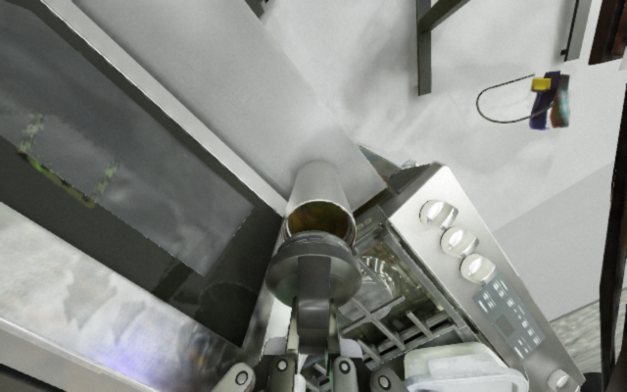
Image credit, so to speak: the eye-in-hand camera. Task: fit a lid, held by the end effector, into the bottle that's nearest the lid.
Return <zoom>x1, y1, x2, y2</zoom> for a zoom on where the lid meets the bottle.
<zoom>230, 162, 460, 392</zoom>
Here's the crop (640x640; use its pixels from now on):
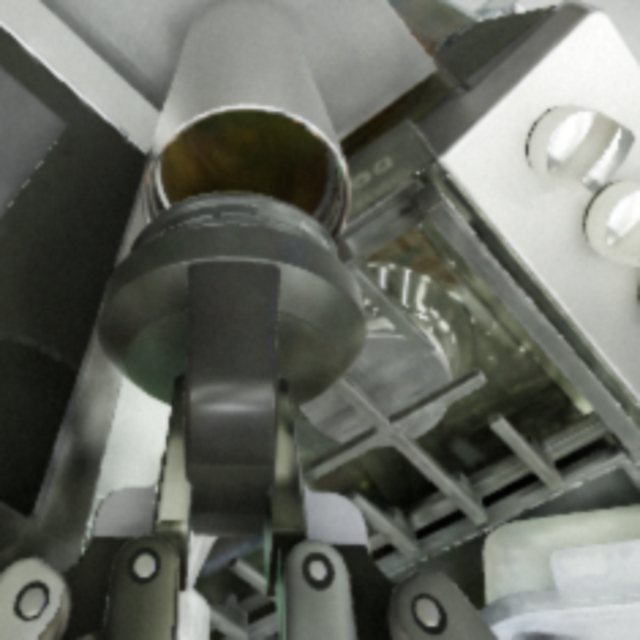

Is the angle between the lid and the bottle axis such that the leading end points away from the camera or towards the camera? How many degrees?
Towards, 15.7°

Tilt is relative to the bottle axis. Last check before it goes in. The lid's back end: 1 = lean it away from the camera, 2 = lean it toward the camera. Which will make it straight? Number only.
2

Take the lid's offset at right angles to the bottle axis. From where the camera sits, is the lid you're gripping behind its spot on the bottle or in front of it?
Behind

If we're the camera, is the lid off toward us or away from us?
away from us

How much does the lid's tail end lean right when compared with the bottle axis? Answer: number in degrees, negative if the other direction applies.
-0.7

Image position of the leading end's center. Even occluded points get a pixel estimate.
(233, 255)

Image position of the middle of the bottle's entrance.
(246, 202)

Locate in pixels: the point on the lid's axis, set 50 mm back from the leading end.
(231, 422)

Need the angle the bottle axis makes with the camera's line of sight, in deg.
31.8°

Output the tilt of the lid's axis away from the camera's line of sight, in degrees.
52.8°

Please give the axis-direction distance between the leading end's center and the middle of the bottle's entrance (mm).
19.5 mm

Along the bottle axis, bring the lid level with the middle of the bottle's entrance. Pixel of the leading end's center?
(233, 221)
